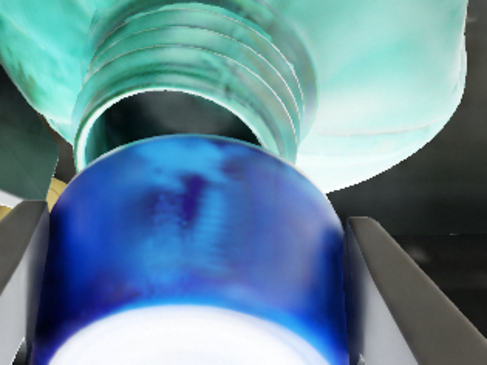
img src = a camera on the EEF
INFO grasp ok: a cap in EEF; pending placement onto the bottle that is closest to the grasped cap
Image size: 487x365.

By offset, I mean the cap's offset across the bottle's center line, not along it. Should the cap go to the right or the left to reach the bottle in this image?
The left
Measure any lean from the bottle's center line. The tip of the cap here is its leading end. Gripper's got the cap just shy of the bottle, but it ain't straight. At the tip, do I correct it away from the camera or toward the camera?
Away
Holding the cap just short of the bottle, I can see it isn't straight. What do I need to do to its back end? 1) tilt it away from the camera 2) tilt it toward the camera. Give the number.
2
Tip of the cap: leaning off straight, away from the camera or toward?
Toward
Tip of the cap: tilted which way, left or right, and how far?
8° to the left
